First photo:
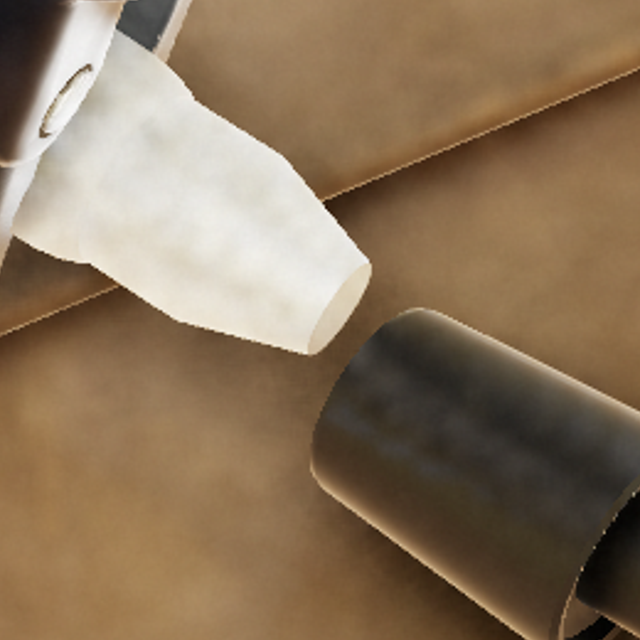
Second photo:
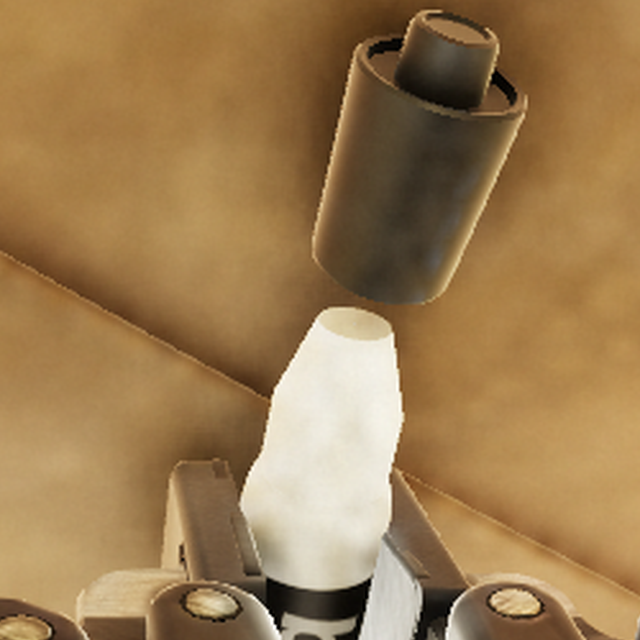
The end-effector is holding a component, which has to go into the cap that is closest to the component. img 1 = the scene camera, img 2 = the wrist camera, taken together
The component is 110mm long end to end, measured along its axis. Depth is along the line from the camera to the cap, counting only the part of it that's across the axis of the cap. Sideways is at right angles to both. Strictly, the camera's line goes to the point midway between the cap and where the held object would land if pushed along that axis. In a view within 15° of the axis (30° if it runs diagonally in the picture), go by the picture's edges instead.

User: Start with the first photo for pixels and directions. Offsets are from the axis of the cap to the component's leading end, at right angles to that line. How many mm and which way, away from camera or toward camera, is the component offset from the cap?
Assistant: 2.9 mm toward the camera.

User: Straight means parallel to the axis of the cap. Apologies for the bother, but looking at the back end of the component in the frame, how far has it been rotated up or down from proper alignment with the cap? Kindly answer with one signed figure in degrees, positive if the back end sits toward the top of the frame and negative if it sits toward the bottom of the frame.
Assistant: +1.6°

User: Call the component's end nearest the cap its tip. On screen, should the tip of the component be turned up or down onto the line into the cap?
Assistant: up

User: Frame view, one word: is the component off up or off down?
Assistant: up

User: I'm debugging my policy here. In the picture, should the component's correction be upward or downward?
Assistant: Downward

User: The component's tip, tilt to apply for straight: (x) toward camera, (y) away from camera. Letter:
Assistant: x

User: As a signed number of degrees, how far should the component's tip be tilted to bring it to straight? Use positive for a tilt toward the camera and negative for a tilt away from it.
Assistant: +10.7°

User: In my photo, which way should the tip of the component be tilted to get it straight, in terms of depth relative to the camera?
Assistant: Toward the camera
